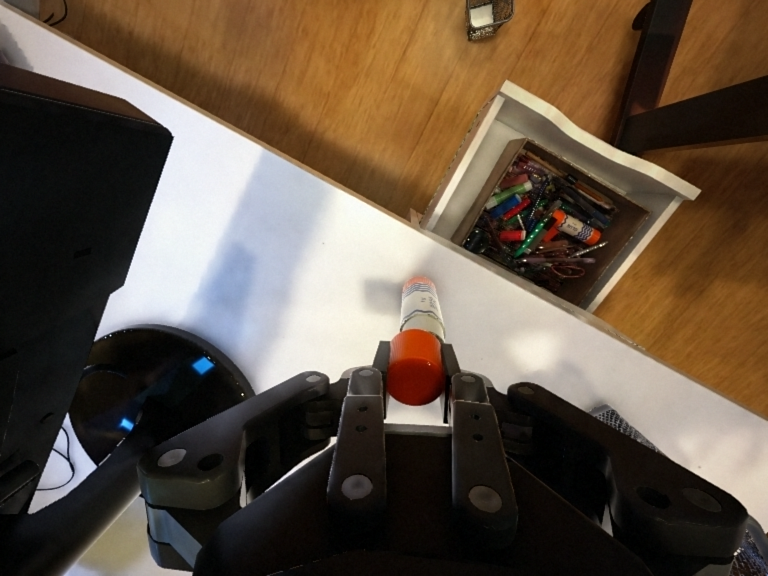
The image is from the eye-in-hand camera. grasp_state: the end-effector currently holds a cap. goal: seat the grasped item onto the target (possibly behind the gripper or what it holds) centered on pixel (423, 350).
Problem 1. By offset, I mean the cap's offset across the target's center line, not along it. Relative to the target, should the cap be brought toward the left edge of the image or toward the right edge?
It should be brought toward the right edge.

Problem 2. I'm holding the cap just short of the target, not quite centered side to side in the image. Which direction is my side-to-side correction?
Rightward.

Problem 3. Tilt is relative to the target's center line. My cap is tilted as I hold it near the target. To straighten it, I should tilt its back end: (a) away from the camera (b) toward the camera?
b

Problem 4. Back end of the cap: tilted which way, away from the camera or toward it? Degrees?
Away from the camera, 5.0°

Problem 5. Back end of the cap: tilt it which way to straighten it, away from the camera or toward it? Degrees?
Toward the camera, 5.0°

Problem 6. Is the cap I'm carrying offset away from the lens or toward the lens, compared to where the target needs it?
It's offset toward the lens.

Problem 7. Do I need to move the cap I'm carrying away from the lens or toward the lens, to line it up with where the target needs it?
I need to move it away from the lens.
